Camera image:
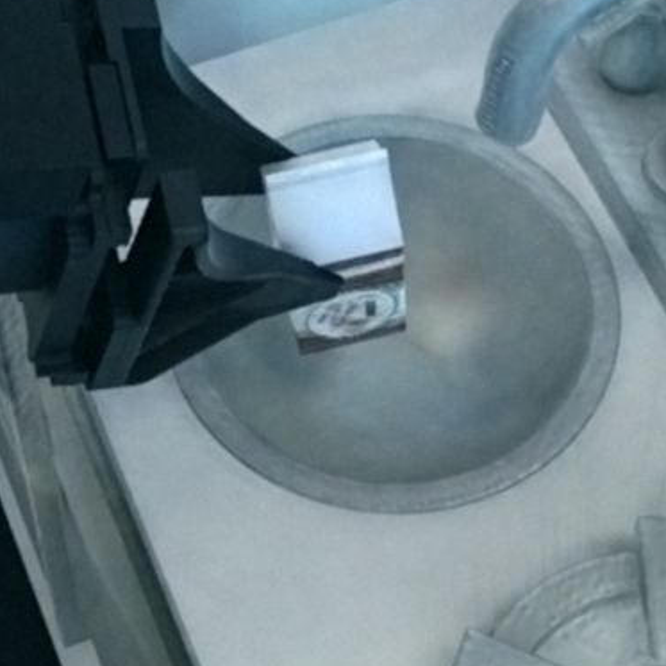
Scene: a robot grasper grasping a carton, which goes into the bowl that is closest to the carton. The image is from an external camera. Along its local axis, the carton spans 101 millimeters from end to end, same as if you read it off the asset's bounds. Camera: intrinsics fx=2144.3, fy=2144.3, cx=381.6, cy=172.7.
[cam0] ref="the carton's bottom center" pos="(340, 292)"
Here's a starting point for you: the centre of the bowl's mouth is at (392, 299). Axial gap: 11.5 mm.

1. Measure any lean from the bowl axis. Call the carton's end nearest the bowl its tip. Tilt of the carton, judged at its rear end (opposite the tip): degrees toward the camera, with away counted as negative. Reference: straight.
9°
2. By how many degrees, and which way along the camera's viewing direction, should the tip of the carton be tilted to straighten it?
9° toward the camera
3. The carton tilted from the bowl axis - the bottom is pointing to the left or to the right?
Right
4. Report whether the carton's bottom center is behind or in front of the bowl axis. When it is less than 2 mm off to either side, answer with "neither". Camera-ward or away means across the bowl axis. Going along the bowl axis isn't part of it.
In front
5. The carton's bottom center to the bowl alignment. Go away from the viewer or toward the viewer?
Away
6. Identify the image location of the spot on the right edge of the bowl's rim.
(592, 313)
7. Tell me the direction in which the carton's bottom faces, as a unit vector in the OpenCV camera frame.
[0.03, 0.43, 0.90]
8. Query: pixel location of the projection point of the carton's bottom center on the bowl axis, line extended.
(393, 282)
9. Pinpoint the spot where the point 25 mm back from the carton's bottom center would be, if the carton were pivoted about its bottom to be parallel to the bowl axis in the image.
(342, 254)
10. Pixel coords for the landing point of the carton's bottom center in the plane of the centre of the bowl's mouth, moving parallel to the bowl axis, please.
(339, 309)
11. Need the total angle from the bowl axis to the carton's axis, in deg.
9
